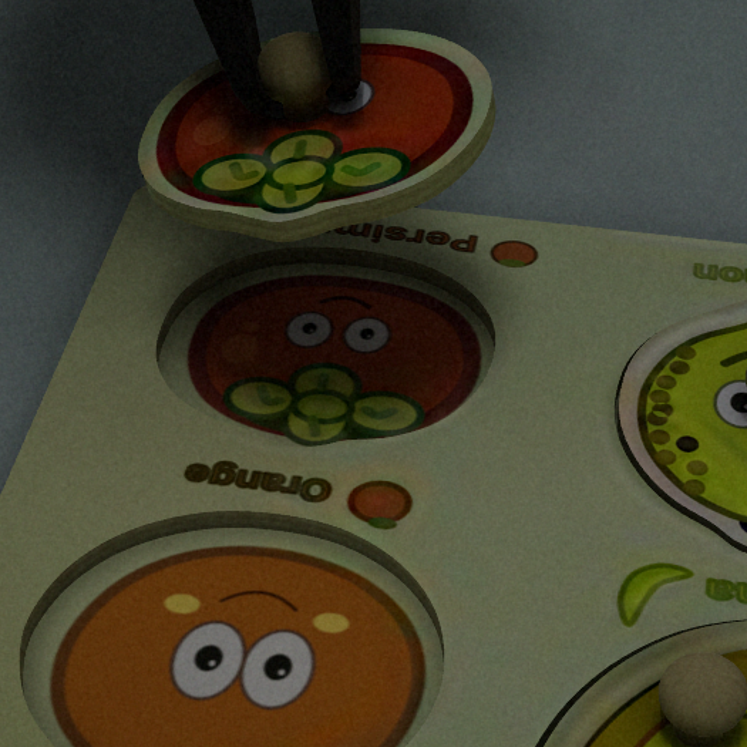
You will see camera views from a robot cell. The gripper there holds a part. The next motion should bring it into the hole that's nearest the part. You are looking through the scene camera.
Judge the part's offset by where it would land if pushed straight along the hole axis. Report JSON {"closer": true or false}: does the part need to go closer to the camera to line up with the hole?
{"closer": true}
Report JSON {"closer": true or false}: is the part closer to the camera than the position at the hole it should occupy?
{"closer": false}
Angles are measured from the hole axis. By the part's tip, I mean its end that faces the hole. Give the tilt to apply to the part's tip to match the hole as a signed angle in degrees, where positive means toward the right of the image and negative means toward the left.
-11°
